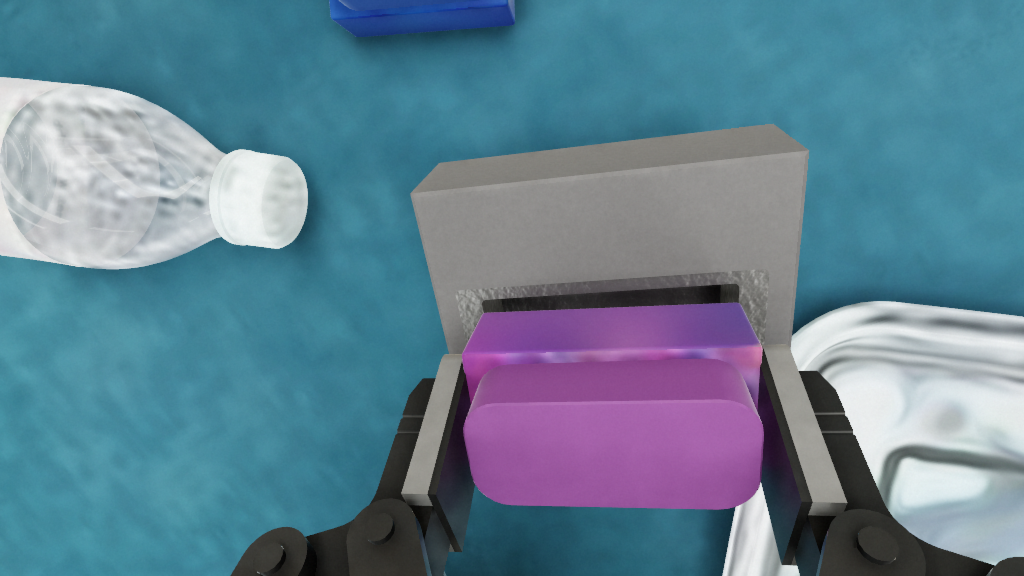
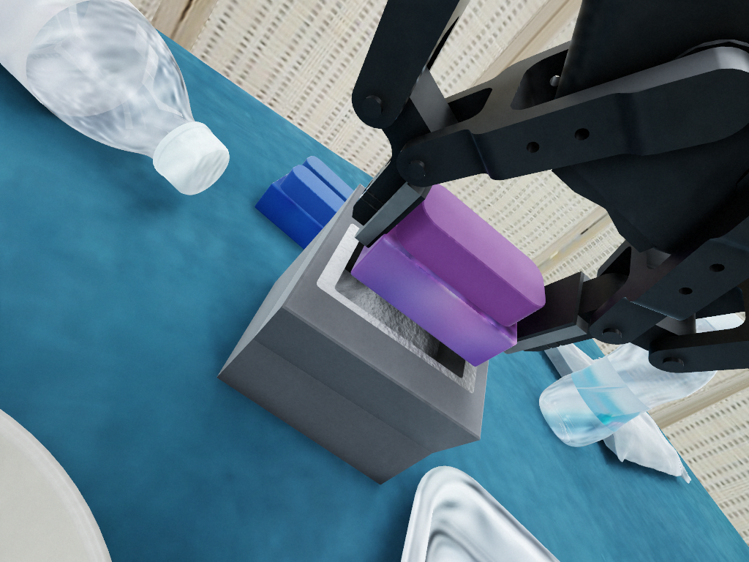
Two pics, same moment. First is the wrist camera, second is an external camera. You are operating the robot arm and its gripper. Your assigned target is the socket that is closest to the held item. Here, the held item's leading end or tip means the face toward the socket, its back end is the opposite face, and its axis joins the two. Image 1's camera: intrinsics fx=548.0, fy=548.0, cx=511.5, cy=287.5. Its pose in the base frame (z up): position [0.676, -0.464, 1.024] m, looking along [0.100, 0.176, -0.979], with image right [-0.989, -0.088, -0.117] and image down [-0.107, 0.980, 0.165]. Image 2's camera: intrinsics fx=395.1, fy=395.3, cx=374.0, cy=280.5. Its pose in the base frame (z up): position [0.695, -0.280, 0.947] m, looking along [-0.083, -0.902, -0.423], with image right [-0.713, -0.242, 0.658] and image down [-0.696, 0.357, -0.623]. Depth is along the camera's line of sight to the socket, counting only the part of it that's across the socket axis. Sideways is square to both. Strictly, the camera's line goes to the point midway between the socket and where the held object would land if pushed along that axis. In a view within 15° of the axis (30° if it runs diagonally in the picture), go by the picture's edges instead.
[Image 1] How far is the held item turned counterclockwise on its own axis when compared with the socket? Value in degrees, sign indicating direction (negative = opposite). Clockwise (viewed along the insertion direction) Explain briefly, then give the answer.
Across its leading end, its midline runs from (489,364) to (738,358)
Matched to the socket, that would run from (489,366) to (738,355)
So it's rolled about 1° clockwise
Answer: -1

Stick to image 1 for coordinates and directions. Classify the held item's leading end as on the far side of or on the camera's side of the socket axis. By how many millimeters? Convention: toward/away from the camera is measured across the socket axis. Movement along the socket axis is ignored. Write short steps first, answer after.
Image 1: leading end at (608,361), socket at (609,346)
Image 2: leading end at (421,297), socket at (410,306)
Let g be the gap along the axis, d the offset away from image 1's camera, and s the offset to the right in image 1
s ≈ -0.2 mm
In image 1 it looks 3.7 mm out along the axis: 0.56 g + 0.83 d = 3.7
In image 2 it looks 5.6 mm out along the axis: 0.75 g - 0.61 d + 0.27 s = 5.6
Solving: g = 7.2 mm, d = -0.4 mm
Answer: 0.4 mm to the camera's side

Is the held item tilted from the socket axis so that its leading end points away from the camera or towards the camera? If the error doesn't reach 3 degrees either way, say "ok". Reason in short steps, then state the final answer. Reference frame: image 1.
If it were straight, the held item would be seen about 35° from end-on
It's seen about 31° from end-on
Its back end leans 35 - 31 = 4° towards the camera, so its leading end points away from the camera
Answer: away
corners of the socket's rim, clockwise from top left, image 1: (481,300), (739,283), (735,391), (500,398)
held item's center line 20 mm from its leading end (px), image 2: (456,270)
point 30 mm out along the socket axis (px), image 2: (461,270)
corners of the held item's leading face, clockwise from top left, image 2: (371,229), (479,316), (474,369), (348,274)
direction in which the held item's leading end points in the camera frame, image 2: [-0.57, 0.53, 0.63]
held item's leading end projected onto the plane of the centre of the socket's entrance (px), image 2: (410,305)
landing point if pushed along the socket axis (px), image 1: (608,345)
